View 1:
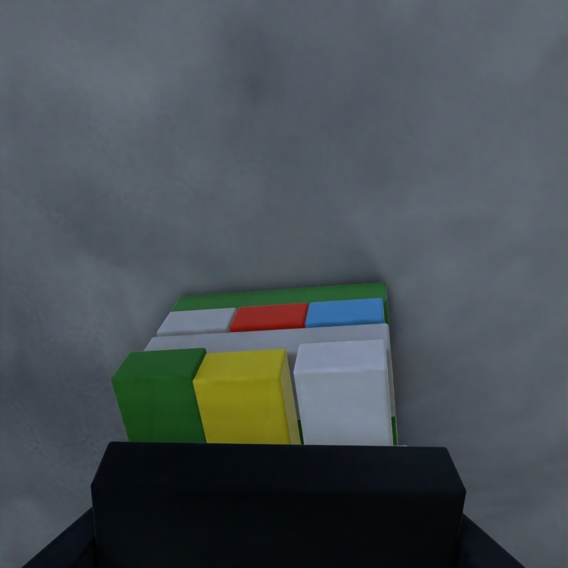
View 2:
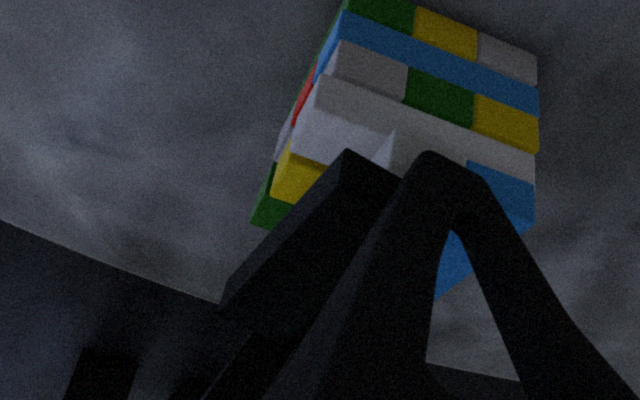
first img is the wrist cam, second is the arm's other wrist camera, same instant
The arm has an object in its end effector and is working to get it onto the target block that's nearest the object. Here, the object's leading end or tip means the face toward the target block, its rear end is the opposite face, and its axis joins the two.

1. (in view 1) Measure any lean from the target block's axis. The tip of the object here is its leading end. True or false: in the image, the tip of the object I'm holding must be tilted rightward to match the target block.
True
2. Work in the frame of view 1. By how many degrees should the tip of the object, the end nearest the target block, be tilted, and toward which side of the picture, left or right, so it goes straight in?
8° to the right
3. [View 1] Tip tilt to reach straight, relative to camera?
5° toward the camera.
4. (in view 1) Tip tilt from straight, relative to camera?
5° away from the camera.
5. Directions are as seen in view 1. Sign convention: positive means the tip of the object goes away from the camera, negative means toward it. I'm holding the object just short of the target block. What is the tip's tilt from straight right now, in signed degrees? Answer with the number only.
5
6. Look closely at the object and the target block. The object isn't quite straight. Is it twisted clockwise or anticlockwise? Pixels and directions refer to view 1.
clockwise
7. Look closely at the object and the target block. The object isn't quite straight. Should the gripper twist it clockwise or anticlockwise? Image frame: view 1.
anticlockwise
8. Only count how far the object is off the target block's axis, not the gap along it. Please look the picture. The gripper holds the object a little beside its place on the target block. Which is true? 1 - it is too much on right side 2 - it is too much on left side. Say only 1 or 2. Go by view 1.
1
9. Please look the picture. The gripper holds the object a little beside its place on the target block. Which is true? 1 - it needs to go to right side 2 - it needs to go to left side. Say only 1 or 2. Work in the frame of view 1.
2
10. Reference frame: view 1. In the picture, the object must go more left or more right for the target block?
More left
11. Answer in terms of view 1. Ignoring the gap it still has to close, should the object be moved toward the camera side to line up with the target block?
No
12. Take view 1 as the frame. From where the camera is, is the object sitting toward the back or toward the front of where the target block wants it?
front
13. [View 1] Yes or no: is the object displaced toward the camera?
Yes
